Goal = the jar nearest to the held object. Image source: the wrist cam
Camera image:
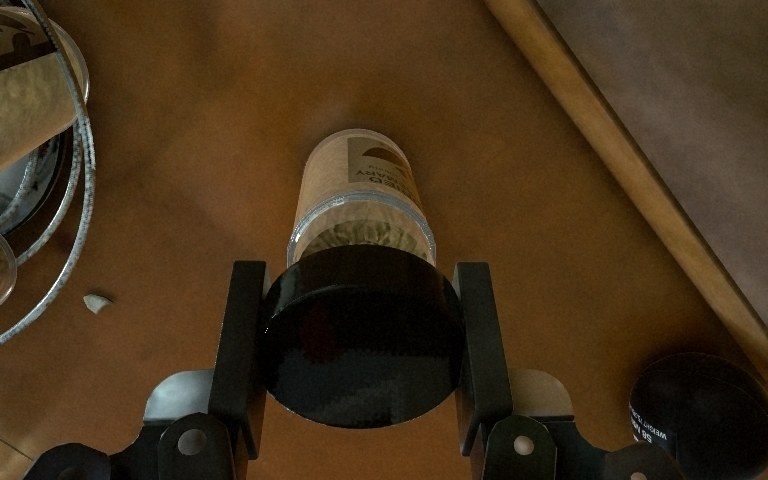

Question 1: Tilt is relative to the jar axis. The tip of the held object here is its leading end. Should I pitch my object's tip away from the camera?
Yes.

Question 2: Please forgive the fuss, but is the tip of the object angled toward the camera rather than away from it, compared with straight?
Yes

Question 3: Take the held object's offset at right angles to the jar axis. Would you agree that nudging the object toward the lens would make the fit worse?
Yes

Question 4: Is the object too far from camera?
No

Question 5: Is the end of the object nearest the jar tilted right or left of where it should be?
right

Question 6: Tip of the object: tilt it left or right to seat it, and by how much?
Left by 2°

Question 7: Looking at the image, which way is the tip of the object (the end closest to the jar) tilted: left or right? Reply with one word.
right

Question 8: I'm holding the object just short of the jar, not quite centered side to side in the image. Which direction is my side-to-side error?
Leftward.
